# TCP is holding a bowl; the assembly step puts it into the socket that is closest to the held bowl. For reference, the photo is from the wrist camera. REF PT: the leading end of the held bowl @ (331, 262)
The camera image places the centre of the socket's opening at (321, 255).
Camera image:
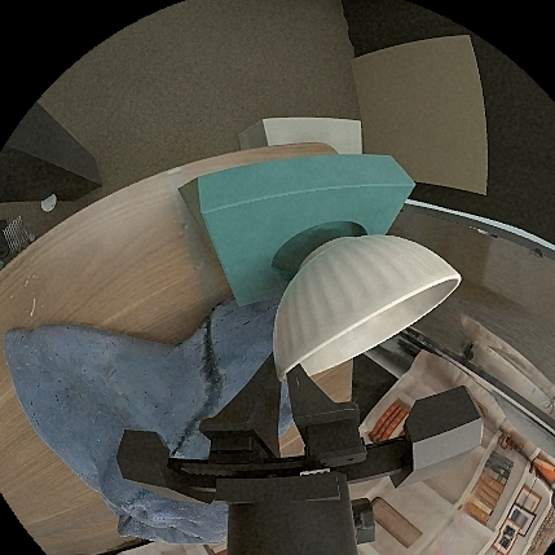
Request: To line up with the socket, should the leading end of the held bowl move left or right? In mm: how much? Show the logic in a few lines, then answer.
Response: Leading end at (331, 262), socket at (321, 255)
Gap along the axis ≈ 8.2 mm
Pushed straight in, it lands at (327, 253)
Its miss has a component of 6.3 px right
Scale that way ≈ 1.28 px/mm
Offset = 6.3 / 1.28 = 4.9 mm
So: left, 4.9 mm
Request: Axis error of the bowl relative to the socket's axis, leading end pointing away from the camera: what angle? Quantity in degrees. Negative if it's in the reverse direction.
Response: 1
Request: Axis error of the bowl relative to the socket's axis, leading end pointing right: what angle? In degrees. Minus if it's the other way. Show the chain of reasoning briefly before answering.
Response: Leading end at (331, 262)
50 mm back along its center line: (364, 318)
If it were straight, that would be at (356, 322)
The difference has a component of 8.8 px right
At about 1.42 px/mm, that's 8.8 / 1.42 = 6.2 mm
Its back end leans asin(6.2 / 50) = 7° that way, so its leading end points left
So: -7
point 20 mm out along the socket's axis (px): (330, 277)
